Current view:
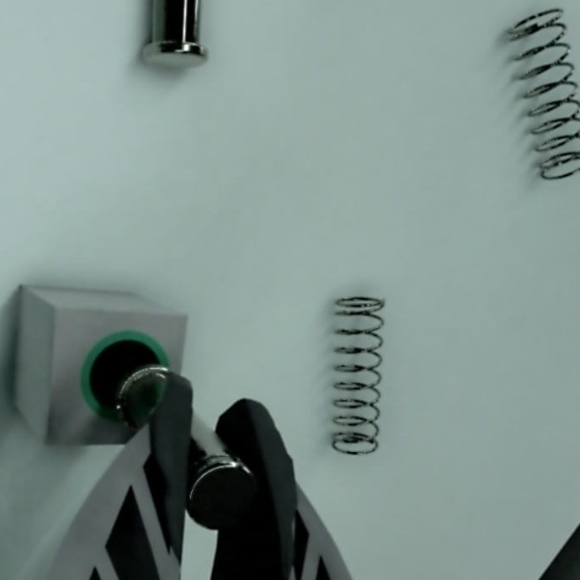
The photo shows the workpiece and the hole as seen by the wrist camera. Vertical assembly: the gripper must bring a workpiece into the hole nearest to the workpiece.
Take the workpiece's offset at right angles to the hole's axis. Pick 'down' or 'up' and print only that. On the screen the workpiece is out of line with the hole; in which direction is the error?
down
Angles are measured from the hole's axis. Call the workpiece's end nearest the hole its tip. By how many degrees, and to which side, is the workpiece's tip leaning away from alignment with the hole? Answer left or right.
10 degrees, right
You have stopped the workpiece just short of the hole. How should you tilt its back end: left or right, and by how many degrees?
Right, 10°
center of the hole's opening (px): (126, 377)
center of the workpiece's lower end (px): (149, 396)
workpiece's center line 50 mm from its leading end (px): (207, 477)
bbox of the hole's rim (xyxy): [89, 339, 161, 413]
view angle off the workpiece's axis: 19°
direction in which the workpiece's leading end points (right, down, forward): [-0.22, -0.29, 0.93]
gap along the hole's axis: 2.5 mm
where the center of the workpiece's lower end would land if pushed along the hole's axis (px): (145, 393)
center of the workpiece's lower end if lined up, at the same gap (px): (129, 380)
